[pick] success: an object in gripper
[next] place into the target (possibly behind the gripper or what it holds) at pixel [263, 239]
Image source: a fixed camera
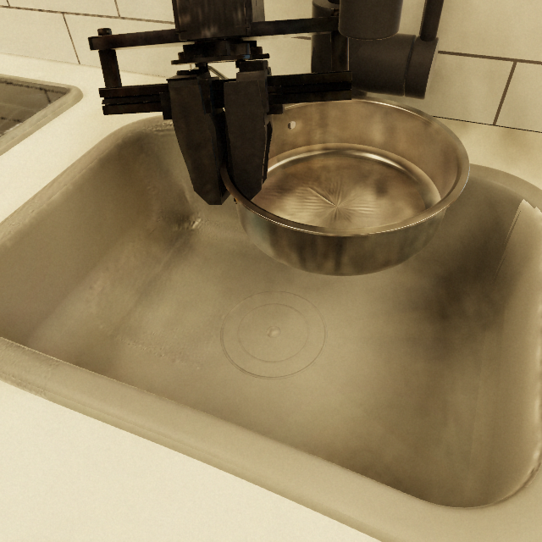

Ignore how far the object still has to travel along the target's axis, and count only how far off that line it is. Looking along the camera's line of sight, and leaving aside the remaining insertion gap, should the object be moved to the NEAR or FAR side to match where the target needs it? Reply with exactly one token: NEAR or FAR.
NEAR
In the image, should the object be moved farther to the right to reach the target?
No
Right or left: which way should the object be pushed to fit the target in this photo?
It should be pushed to the left.
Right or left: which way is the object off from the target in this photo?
It's off to the right.
